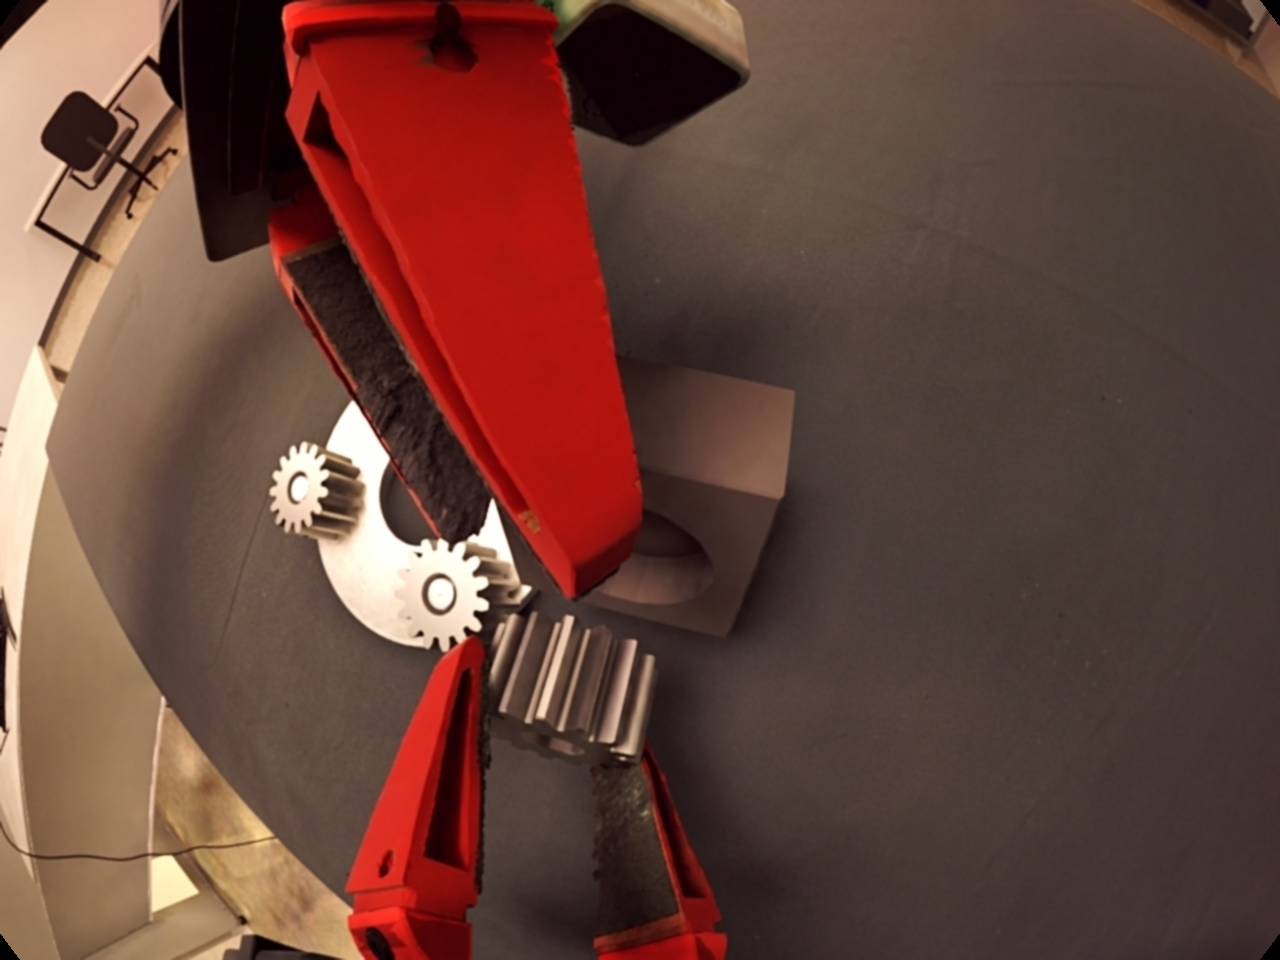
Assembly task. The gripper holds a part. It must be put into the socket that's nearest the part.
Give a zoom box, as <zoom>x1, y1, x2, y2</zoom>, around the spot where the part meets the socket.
<zoom>460, 480, 840, 860</zoom>
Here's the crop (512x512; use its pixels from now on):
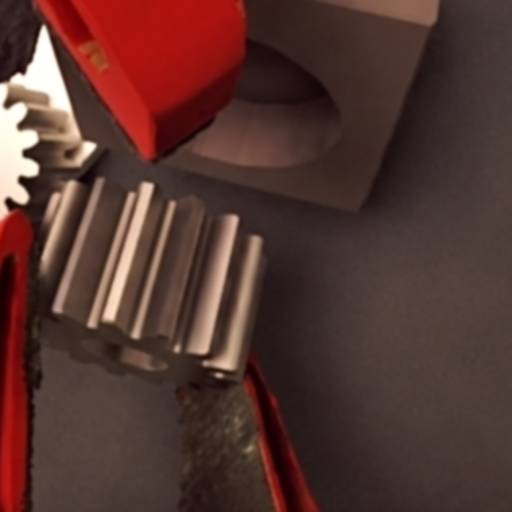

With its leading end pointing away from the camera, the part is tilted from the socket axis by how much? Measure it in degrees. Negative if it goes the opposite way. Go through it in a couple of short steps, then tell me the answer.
If it were straight, the part would be seen about 71° from end-on
It's seen about 68° from end-on
Its rear end leans 71 - 68 = 3° toward the camera, so its leading end points away from the camera
=> +3

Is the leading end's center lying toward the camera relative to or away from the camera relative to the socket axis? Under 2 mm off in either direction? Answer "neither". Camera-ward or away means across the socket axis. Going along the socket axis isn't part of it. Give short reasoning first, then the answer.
Leading end at (158, 232), socket at (217, 103)
Gap along the axis ≈ 19.6 mm
Pushed straight in, it lands at (188, 146)
Its miss has a component of 49.2 px away from the camera
Scale that way ≈ 2.43 px/mm
Offset = 49.2 / 2.43 = 20.2 mm
=> away

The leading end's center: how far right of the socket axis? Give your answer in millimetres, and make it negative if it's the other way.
-2.4

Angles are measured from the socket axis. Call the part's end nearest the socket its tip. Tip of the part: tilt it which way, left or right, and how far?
3° to the right

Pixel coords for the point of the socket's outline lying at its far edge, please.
(198, 154)

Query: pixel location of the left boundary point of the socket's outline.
(99, 61)

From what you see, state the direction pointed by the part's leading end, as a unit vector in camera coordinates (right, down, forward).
[0.19, -0.72, 0.66]

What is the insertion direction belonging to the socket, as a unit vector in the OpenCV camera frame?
[0.26, -0.74, 0.62]

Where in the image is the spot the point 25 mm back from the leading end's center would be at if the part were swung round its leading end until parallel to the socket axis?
(115, 353)

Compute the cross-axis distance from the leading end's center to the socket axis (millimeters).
20.4 mm
